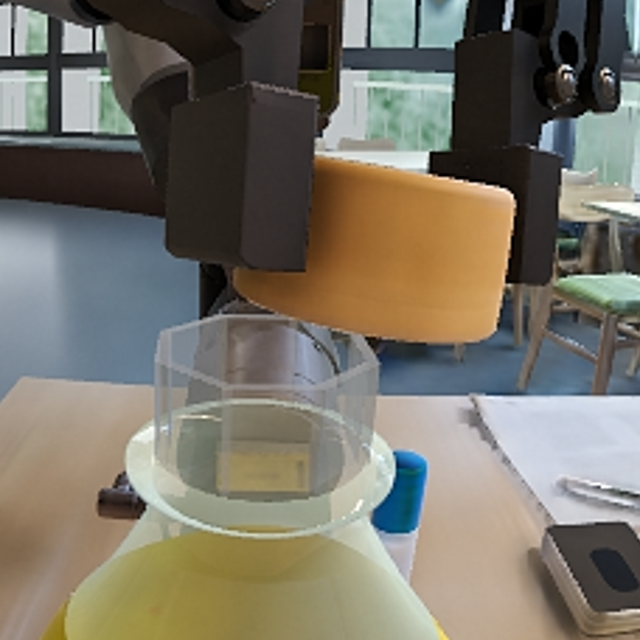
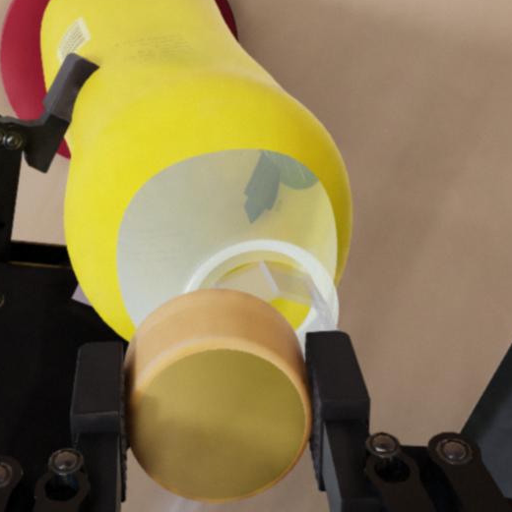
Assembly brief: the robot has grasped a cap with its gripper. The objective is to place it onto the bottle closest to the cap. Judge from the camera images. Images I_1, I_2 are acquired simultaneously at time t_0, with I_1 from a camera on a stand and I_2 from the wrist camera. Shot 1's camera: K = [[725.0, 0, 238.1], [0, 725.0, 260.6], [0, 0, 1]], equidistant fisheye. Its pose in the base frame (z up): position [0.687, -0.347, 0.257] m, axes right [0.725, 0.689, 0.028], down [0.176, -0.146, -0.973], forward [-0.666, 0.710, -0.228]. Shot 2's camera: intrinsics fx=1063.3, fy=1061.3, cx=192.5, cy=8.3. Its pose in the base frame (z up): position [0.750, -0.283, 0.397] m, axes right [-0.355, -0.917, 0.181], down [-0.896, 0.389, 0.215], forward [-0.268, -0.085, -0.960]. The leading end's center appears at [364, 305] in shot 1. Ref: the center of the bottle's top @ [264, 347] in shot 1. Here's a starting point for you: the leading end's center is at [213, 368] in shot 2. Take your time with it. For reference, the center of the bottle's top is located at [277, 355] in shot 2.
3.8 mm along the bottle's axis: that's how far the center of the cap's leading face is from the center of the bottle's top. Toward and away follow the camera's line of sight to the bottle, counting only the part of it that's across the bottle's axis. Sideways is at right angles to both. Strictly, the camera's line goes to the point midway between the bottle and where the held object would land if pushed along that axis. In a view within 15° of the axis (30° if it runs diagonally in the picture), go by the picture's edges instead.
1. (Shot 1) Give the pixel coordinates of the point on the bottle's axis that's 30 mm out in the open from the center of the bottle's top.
[274, 74]
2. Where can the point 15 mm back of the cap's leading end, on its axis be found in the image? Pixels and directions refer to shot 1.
[385, 179]
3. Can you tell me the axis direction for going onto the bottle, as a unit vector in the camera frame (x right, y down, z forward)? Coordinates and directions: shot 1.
[-0.03, 0.97, 0.23]
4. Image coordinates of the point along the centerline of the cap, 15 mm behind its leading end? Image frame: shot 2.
[219, 420]
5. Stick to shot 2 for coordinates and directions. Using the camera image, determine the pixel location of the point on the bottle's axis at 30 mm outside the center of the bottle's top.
[327, 458]
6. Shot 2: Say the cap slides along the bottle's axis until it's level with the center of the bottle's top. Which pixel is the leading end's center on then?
[209, 356]
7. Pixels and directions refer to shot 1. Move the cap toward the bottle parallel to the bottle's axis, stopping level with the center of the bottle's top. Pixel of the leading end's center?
[361, 336]
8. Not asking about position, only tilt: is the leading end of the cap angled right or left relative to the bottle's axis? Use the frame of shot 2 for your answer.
right
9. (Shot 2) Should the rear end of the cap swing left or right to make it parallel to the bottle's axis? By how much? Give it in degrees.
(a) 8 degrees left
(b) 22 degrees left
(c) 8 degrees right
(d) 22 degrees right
c
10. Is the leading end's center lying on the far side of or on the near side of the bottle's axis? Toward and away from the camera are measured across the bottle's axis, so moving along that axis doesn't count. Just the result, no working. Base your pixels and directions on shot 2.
near side
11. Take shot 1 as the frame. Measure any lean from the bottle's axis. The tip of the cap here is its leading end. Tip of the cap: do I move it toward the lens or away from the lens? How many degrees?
Away from the lens, 5°
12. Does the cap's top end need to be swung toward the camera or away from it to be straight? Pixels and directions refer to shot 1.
The top end needs to be swung toward the camera.
